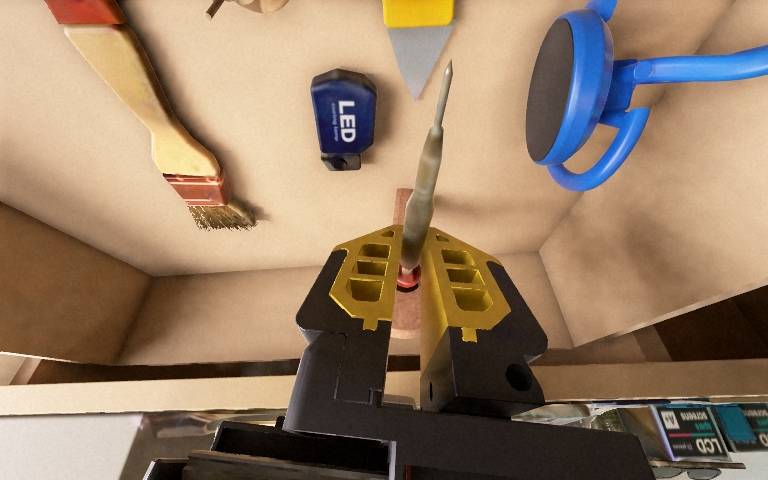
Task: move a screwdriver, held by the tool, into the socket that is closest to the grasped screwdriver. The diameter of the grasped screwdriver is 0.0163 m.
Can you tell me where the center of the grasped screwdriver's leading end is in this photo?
(406, 274)
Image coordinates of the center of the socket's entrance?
(405, 277)
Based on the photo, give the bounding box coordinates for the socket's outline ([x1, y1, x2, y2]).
[389, 262, 421, 292]
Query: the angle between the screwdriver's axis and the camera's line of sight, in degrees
21.3°
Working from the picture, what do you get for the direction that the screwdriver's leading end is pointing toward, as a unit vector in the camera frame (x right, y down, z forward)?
[0.00, 0.47, 0.88]
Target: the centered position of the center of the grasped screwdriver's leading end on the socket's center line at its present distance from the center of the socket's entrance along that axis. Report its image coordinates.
(405, 274)
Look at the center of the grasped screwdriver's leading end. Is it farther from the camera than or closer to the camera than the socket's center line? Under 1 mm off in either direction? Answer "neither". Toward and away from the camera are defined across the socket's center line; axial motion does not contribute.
neither
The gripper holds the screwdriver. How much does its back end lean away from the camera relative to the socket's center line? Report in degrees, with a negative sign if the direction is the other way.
-3.8
